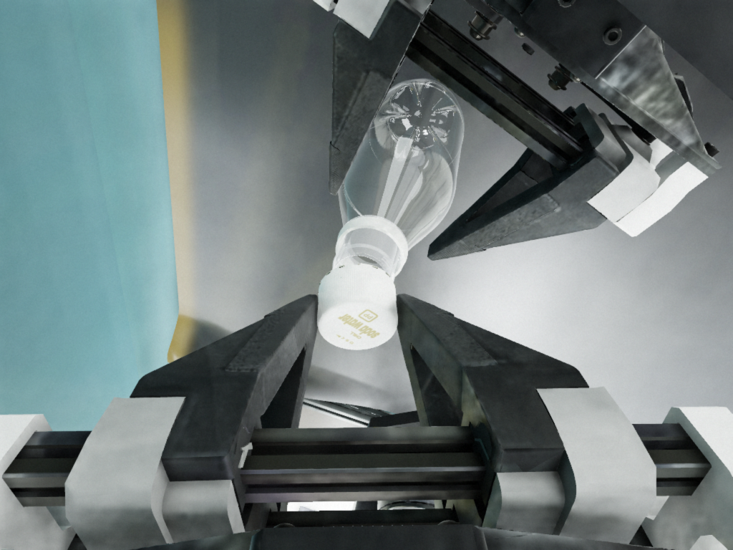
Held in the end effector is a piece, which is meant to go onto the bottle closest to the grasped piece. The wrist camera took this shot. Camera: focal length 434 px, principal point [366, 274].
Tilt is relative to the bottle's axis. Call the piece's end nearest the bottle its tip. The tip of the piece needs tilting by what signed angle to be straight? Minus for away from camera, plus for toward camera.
-2°

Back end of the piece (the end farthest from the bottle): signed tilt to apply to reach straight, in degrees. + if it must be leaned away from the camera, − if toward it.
-2°

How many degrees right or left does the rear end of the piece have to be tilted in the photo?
15° left.

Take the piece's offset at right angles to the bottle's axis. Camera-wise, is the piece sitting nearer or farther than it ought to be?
farther

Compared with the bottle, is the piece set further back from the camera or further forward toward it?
Further back

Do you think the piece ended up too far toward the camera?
No
